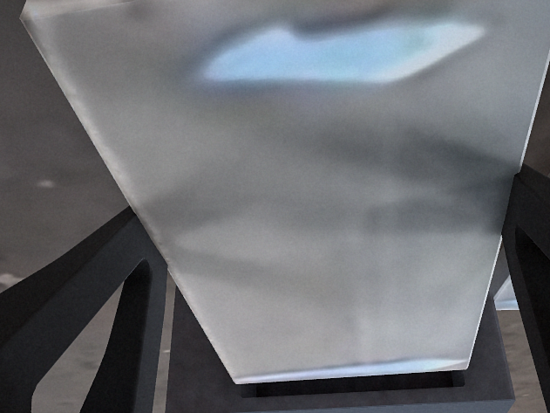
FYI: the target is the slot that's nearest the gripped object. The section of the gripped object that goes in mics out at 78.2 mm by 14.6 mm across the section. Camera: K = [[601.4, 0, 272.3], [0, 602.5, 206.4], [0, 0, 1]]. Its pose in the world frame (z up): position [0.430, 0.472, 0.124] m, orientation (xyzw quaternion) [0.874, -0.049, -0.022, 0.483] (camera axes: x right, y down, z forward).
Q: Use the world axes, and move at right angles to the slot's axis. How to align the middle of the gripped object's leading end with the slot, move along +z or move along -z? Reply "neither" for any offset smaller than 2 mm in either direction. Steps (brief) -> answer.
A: Move right ≈ 0.1 mm, along [0.99, 0.06, -0.12]
Move farther from the camera ≈ -0.5 mm, along [-0.12, -0.01, -0.99]
z: 0.1 × -0.12 + -0.5 × -0.99 = 0.5 mm
Final answer: neither
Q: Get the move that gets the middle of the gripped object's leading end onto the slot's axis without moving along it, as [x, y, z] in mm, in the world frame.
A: [0.1, 0.0, 0.5]
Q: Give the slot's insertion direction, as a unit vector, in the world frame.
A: [0.06, -1.00, 0.00]
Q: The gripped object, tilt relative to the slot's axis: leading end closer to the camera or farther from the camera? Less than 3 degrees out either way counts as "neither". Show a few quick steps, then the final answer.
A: Leading end at [345, 357]
50 mm back along its center line: [332, 289]
If it were straight, that would be at [334, 299]
The difference has a component of 10.9 px farther from the camera
At about 3.38 px/mm, that's 10.9 / 3.38 = 3.2 mm
Its rear end leans asin(3.2 / 50) = 4° that way, so its leading end points closer to the camera
Final answer: closer
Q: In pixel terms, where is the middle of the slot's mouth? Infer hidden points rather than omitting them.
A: [348, 370]
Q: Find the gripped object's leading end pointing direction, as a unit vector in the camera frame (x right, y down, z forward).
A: [0.17, 0.58, 0.80]
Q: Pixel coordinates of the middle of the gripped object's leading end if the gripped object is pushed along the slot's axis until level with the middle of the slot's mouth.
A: [348, 369]
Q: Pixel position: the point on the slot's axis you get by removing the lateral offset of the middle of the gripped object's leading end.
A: [346, 359]
